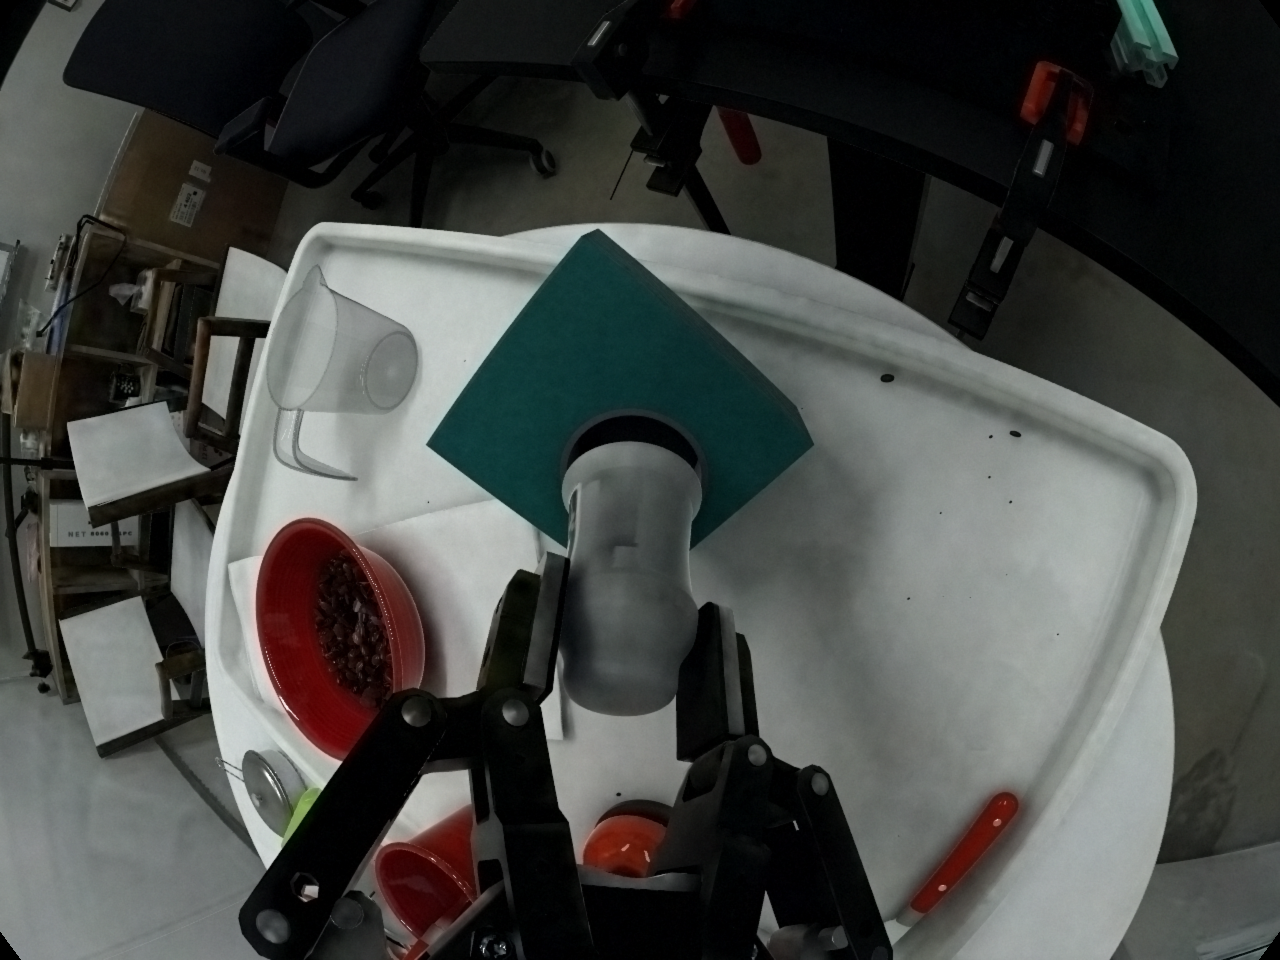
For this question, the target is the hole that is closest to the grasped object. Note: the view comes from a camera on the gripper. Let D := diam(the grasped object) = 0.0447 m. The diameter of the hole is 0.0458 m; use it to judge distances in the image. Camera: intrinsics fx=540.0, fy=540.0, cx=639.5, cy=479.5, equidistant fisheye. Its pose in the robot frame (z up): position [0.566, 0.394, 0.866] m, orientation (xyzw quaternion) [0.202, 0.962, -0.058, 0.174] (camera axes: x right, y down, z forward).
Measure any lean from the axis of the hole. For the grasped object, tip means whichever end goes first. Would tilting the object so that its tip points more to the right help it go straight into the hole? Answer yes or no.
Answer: yes
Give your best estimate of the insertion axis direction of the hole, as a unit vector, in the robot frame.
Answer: [0.00, -0.59, -0.81]
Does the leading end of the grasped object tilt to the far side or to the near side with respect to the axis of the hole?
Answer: Near side
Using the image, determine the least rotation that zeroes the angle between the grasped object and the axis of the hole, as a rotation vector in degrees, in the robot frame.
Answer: [13, -4, 3]
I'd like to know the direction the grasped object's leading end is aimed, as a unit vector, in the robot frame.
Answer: [-0.09, -0.75, -0.65]
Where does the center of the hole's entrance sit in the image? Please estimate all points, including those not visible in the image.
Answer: (633, 477)
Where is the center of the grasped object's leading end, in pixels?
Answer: (631, 493)
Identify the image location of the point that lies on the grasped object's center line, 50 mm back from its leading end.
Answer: (623, 629)
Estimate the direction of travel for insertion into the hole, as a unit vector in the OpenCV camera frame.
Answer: [0.07, -0.50, 0.86]
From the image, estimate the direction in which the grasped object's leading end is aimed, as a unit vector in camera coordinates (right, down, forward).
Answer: [0.03, -0.70, 0.72]
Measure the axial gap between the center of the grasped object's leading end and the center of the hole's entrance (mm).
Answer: 10.2 mm
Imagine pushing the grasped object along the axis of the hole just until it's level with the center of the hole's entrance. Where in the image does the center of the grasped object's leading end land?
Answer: (634, 477)
